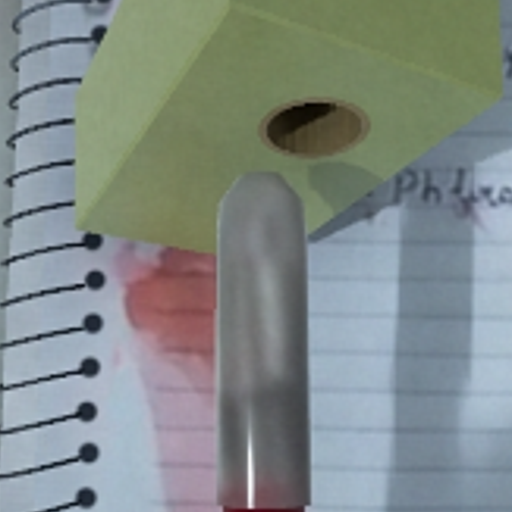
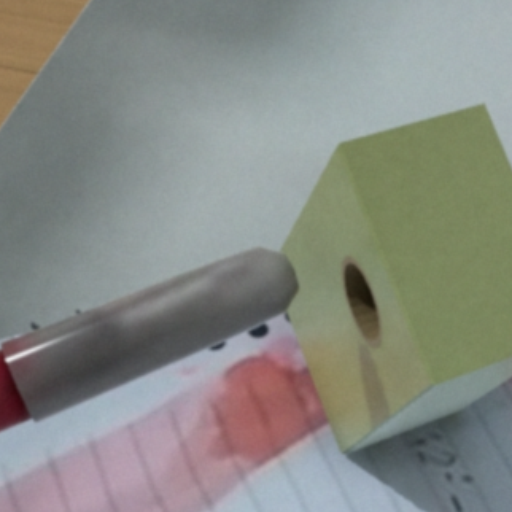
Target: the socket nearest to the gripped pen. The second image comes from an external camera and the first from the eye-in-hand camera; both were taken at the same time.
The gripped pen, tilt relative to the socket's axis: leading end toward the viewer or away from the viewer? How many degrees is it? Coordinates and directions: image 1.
Toward, 8°
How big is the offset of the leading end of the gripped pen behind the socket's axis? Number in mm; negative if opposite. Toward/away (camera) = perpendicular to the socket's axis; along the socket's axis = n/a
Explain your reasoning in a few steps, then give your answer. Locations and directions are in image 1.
Image 1: leading end at [261, 174], socket at [314, 130]
Image 2: leading end at [294, 269], socket at [361, 302]
Let g be the gap along the axis, d the offset away from image 1's camera, and s the offset to the right in image 1
s ≈ -6.7 mm
In image 1 it looks 4.6 mm out along the axis: 0.87 g + 0.49 d + 0.02 s = 4.6
In image 2 it looks -7.6 mm across the axis (down is positive): 0.65 d + 0.76 s = -7.6
Solving: g = 7.6 mm, d = -3.9 mm
Answer: -3.9
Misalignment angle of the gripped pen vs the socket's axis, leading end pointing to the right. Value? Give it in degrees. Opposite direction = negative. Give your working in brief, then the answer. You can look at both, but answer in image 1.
Leading end at [261, 174]
30 mm back along its center line: [263, 419]
If it were straight, that would be at [265, 416]
The difference has a component of 3.1 px to the left
At about 8.22 px/mm, that's 3.1 / 8.22 = 0.4 mm
Its rear end leans asin(0.4 / 30) = 1° that way, so its leading end points to the right
Answer: +1
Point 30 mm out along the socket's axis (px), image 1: [319, 360]
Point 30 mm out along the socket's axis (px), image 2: [162, 368]
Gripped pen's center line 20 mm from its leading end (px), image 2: [163, 323]
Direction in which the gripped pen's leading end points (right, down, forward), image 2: [0.88, -0.38, 0.30]
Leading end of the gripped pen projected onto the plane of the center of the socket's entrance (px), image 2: [342, 254]
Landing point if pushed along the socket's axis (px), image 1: [260, 115]
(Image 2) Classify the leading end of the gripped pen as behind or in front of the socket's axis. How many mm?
Behind, 1.5 mm
